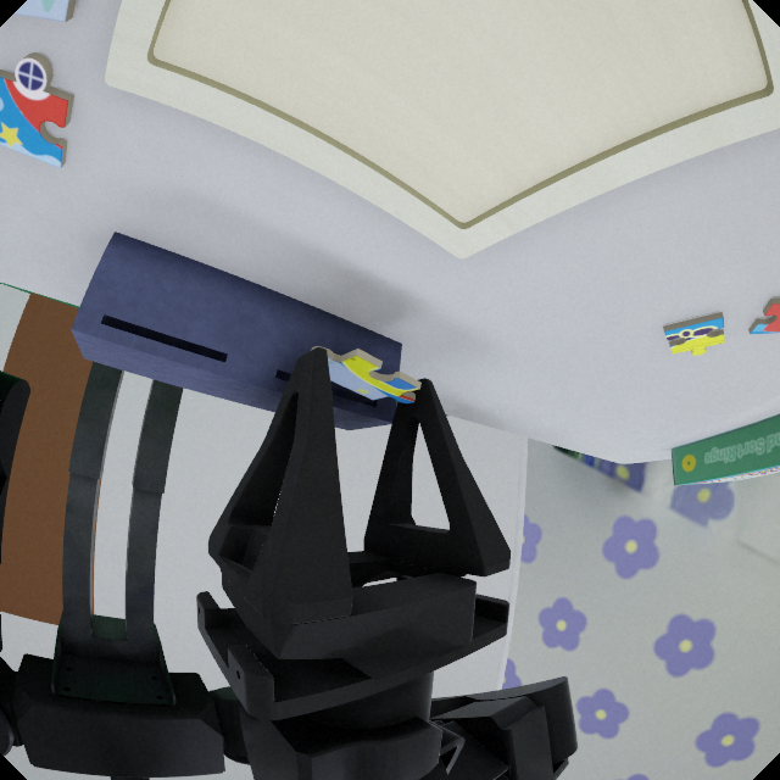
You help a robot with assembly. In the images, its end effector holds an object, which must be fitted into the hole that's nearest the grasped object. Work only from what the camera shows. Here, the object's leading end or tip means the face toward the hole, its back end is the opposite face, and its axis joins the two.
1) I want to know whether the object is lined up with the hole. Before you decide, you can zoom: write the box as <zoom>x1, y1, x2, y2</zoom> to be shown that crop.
<zoom>210, 300, 410, 500</zoom>
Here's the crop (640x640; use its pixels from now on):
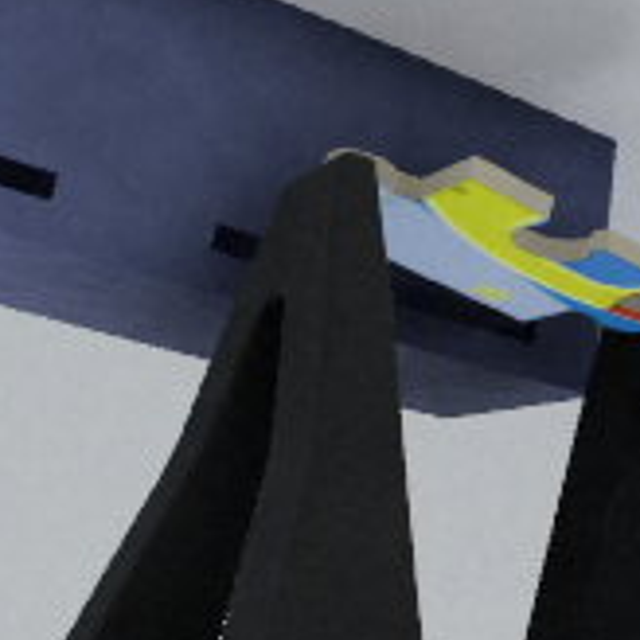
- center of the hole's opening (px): (385, 288)
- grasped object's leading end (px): (435, 270)
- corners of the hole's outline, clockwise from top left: (216, 223), (537, 321), (534, 344), (210, 249)
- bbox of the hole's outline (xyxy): [210, 223, 537, 344]
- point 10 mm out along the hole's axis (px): (427, 274)
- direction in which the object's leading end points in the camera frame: [-0.64, 0.16, 0.75]
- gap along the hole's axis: 6 mm
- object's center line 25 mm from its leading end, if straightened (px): (558, 228)
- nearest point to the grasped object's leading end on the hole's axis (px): (411, 279)
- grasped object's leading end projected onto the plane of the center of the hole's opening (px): (409, 279)
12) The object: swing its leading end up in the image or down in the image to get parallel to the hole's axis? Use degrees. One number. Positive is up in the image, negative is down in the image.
-1
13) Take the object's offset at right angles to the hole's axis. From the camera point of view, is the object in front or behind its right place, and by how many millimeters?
Behind, 4 mm
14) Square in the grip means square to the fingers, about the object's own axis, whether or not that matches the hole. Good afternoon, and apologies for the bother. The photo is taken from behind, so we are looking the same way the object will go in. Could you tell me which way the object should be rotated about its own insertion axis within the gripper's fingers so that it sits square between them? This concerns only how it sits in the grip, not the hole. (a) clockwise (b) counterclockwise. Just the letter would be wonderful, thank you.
b
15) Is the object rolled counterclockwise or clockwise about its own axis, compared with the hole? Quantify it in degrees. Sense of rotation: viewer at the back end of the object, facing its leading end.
clockwise, 7 deg
